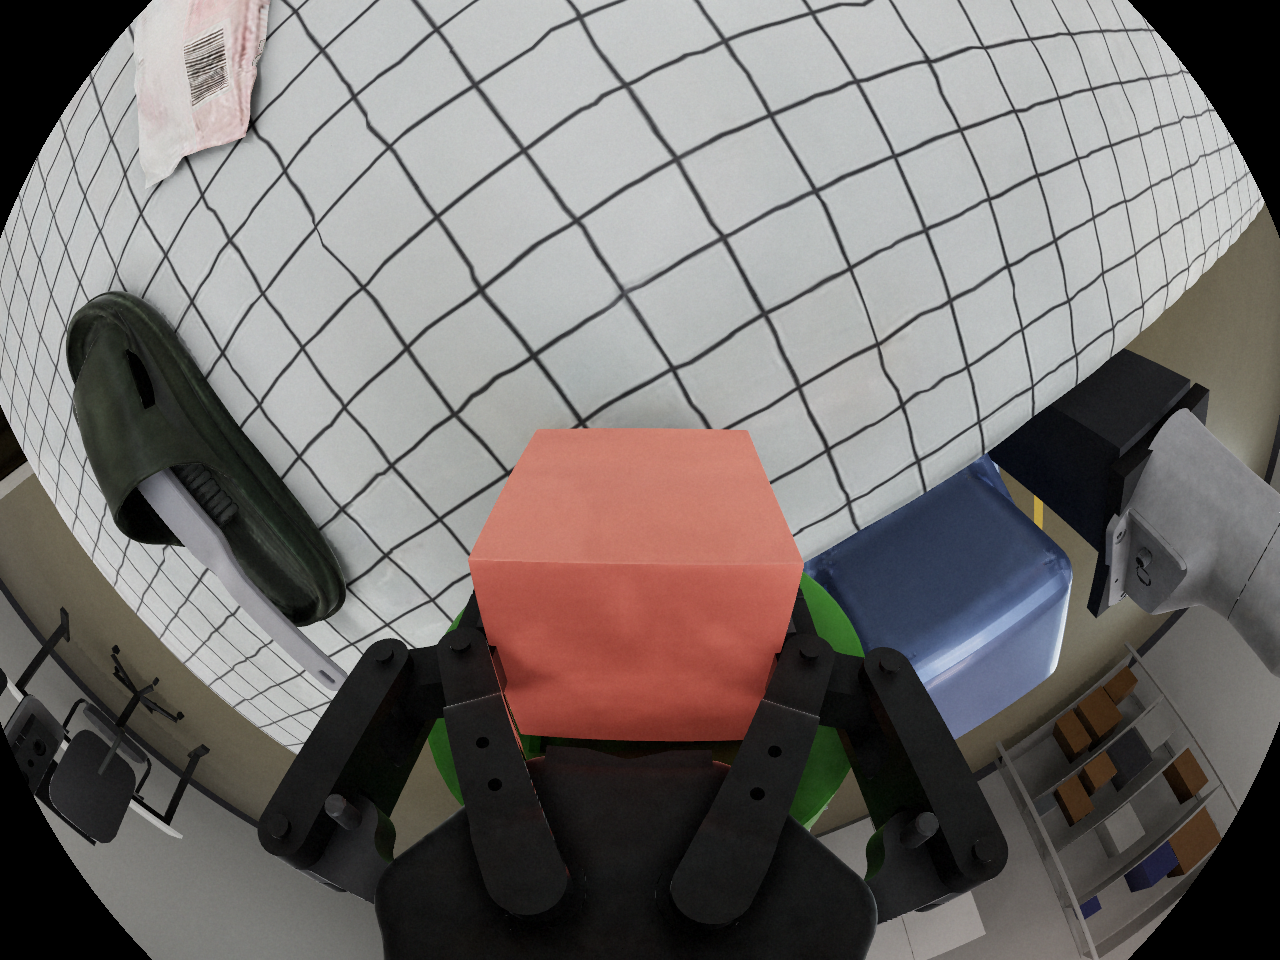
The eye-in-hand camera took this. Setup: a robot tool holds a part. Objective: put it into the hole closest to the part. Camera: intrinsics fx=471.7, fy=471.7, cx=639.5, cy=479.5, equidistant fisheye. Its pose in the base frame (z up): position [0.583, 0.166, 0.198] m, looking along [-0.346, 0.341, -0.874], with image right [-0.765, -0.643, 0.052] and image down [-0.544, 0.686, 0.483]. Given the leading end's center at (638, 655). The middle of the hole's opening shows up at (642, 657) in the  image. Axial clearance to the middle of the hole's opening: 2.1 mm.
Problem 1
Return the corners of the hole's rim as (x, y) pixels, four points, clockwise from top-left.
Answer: (549, 592), (726, 578), (770, 734), (528, 753)
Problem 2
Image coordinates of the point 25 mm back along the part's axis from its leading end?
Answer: (637, 603)
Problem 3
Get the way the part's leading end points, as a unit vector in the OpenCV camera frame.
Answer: [0.01, 0.88, 0.48]
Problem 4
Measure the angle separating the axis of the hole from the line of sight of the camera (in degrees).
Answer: 39
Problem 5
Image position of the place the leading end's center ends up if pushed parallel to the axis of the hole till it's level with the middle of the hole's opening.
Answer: (638, 659)
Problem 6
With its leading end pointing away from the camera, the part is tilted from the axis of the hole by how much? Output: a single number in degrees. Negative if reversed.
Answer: 0
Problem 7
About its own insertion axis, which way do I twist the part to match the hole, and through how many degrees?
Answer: Counterclockwise, through 4 degrees.
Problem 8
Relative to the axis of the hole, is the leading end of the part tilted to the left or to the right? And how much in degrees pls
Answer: 3° left
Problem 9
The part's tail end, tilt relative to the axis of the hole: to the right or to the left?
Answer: Right
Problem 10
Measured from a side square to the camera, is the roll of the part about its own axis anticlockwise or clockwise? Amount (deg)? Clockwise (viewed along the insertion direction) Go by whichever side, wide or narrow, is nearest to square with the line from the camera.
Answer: 3° clockwise
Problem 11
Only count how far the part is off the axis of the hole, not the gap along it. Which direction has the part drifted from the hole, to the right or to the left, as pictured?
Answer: It has drifted to the left.
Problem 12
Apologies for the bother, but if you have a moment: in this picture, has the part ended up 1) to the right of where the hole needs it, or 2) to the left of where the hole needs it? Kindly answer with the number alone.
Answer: 2
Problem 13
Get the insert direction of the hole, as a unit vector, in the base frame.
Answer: [-0.69, 0.72, 0.00]
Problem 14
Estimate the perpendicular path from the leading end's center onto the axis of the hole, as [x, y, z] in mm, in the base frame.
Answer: [-1.0, -1.0, -0.8]
